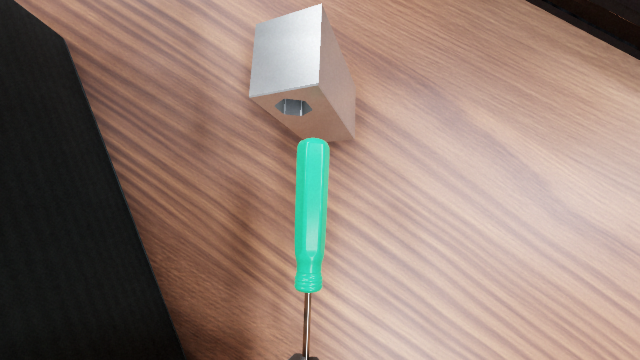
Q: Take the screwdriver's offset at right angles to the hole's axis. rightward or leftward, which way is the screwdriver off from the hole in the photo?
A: rightward
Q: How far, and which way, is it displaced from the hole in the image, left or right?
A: 8.1 mm right
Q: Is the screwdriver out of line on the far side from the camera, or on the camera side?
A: On the camera side, 2.7 mm.
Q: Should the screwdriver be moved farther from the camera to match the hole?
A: Yes
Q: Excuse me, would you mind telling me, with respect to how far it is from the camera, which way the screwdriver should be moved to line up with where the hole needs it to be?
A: Farther from the camera
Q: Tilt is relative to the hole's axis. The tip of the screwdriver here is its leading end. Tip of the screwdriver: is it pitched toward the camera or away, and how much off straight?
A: Toward, 3°
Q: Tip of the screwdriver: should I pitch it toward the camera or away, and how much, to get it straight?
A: Away, 3°
